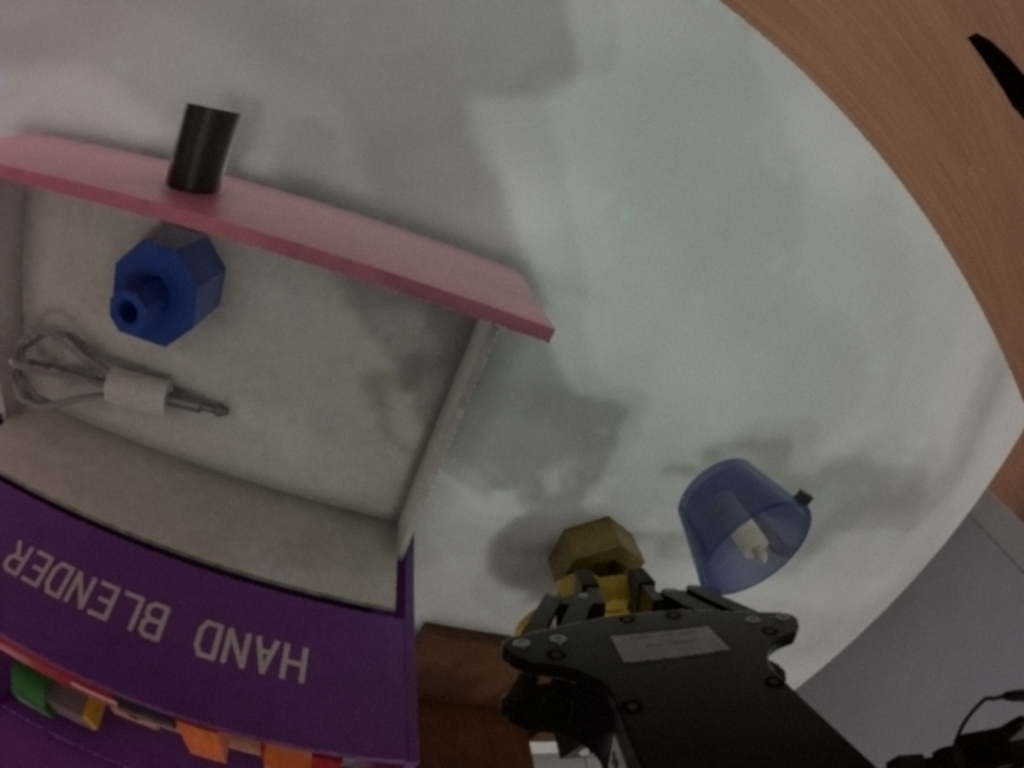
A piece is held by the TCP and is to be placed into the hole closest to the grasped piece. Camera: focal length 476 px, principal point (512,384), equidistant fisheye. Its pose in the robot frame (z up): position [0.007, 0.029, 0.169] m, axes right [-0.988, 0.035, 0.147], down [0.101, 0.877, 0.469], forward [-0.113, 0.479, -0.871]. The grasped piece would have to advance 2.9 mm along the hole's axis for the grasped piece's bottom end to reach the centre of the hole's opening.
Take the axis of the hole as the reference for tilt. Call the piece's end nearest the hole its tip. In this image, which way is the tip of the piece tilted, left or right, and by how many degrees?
Right, 4 degrees
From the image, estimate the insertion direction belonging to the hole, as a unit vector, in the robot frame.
[0.00, 0.00, -1.00]
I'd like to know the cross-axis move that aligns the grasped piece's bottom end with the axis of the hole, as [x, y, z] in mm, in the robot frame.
[-13.9, -0.1, 0.0]
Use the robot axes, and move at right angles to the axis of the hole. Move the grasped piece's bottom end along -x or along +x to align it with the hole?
-x
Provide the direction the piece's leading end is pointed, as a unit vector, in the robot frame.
[-0.05, -0.08, -1.00]
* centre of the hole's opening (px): (601,576)
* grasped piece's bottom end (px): (577,585)
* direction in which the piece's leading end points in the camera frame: [-0.10, -0.54, 0.84]
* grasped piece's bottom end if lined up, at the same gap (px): (603,580)
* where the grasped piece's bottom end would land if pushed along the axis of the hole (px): (575,581)
